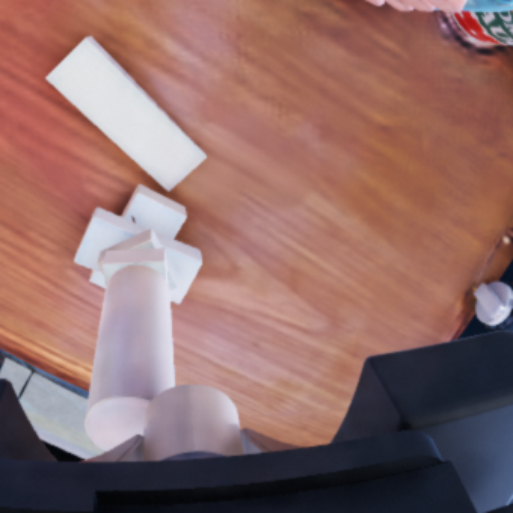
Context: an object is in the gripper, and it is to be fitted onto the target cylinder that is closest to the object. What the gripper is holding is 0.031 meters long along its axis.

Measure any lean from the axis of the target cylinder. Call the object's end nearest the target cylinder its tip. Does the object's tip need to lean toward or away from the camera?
It needs to lean toward the camera.

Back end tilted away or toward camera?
toward

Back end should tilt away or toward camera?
away

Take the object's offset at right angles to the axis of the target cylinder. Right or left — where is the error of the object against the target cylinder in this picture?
Right

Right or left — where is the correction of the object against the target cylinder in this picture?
Left

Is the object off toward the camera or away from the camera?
toward the camera
